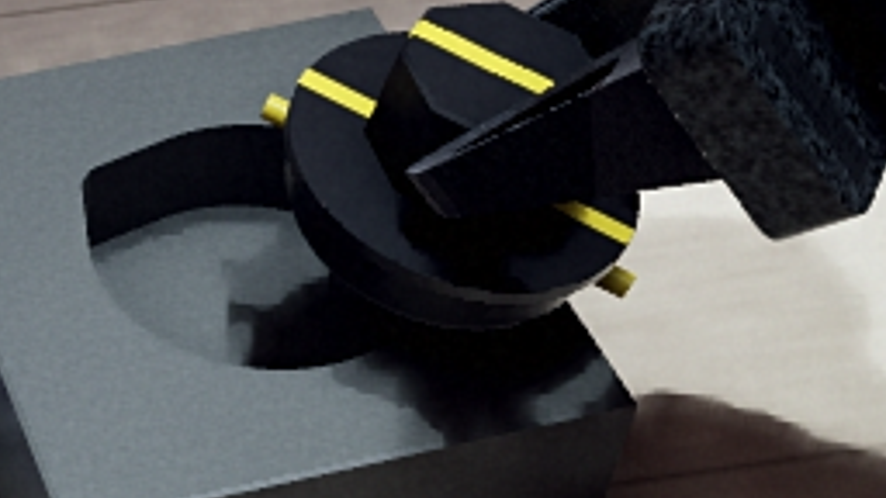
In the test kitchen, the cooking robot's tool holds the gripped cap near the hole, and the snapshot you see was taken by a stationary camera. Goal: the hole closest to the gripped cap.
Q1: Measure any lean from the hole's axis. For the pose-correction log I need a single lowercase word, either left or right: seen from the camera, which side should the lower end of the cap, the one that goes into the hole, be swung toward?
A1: right

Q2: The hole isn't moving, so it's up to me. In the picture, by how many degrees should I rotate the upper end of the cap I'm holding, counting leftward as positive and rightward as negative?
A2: 10°

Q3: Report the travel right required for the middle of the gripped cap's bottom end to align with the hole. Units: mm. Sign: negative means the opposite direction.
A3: -36.1

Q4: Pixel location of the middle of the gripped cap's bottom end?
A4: [433, 215]

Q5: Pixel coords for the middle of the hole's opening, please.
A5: [263, 240]

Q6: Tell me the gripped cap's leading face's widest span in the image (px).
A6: 308

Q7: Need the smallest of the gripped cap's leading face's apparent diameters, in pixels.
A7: 205

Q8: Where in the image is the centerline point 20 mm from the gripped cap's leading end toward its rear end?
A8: [464, 154]

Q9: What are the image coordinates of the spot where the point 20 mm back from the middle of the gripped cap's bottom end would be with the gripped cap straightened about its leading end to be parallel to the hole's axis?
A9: [447, 149]

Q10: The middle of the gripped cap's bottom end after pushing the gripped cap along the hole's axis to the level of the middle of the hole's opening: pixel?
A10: [424, 253]

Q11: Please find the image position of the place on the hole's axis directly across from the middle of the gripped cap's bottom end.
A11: [268, 202]
